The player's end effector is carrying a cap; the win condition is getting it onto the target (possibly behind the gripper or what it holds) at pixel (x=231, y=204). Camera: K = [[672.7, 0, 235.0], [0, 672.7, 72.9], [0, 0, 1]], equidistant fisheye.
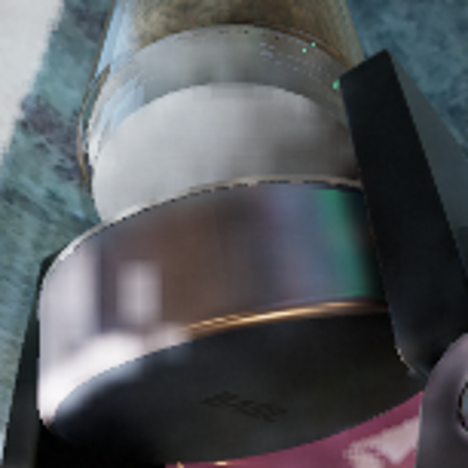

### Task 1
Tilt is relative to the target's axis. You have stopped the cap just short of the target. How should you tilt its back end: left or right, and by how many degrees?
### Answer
Left, 9.7°
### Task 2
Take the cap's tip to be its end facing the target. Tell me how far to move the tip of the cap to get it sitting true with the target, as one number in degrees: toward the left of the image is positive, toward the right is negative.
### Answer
-9.7°
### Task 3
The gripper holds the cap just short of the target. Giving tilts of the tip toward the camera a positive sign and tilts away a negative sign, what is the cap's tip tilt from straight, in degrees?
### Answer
+9.1°
